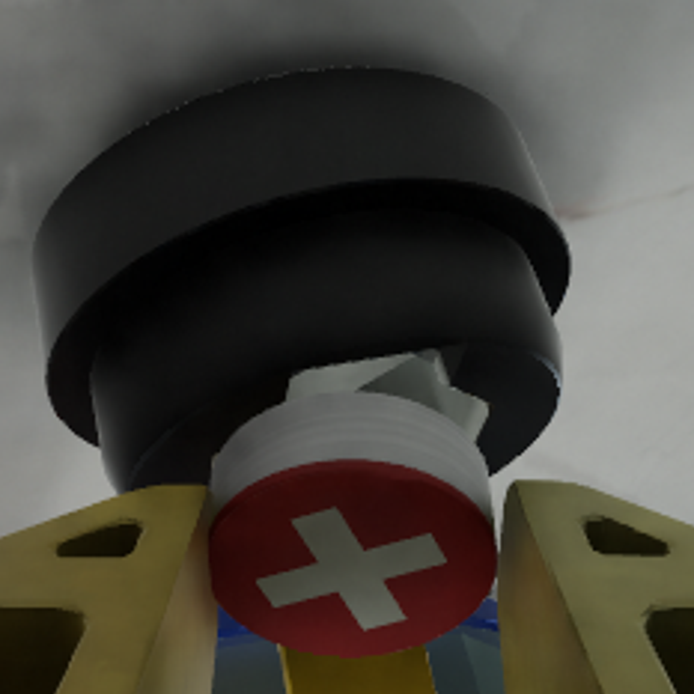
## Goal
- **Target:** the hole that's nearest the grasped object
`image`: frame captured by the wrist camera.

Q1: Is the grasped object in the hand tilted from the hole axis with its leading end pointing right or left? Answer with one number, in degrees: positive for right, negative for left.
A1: 12
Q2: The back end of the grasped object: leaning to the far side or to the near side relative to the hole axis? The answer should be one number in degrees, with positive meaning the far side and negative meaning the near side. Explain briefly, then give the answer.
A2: If it were straight, the grasped object would be seen about 69° from end-on
It's seen about 49° from end-on
Its back end leans 69 - 49 = 20° to the near side, so its leading end points to the far side
Answer: -20
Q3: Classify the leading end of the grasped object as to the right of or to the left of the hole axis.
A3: Left
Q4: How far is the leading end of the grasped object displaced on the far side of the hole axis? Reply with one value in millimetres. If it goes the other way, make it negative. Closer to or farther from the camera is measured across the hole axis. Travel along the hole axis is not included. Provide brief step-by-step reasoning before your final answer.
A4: Leading end at (350, 487), hole at (351, 448)
Gap along the axis ≈ 8.3 mm
Pushed straight in, it lands at (324, 395)
Its miss has a component of 58.7 px to the near side
Scale that way ≈ 4.79 px/mm
Offset = 58.7 / 4.79 = 12.3 mm
Answer: -12.3
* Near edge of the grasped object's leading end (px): (333, 388)
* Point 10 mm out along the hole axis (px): (381, 553)
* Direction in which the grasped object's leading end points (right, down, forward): [0.00, -0.57, 0.82]
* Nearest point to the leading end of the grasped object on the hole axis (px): (376, 534)
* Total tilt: 23°
